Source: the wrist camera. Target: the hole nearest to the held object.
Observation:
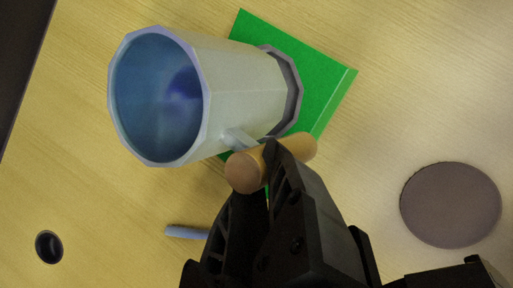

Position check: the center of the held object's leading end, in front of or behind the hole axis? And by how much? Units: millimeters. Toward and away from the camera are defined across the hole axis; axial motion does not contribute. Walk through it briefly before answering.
Leading end at (244, 94), hole at (258, 94)
Gap along the axis ≈ 39.5 mm
Pushed straight in, it lands at (268, 94)
Its miss has a component of 9.7 px toward the viewer
Scale that way ≈ 0.87 px/mm
Offset = 9.7 / 0.87 = 11.1 mm
So: In front, 11.1 mm

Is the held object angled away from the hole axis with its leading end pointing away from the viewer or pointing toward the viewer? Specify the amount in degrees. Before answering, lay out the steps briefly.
If it were straight, the held object would be seen about 35° from end-on
It's seen about 31° from end-on
Its tail end leans 35 - 31 = 4° toward the viewer, so its leading end points away from the viewer
So: Away, 4°
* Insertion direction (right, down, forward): [0.54, -0.13, 0.83]
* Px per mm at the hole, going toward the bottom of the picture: 1.0
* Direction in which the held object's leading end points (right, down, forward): [0.49, -0.17, 0.86]
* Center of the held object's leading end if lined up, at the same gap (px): (234, 94)
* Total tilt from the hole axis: 4°
